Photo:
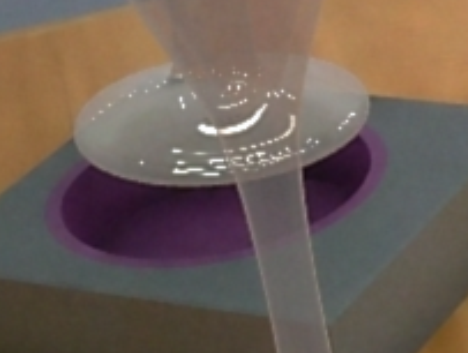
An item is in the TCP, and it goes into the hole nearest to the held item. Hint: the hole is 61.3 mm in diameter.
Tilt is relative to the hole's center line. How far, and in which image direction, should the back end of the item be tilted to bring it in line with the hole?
4° to the left
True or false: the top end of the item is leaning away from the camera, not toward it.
True
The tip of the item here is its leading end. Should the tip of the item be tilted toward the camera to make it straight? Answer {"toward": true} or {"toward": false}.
{"toward": false}
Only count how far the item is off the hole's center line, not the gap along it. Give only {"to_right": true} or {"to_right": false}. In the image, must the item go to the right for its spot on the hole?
{"to_right": false}
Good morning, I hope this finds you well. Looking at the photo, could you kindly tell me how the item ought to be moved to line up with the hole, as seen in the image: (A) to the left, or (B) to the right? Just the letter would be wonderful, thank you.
A
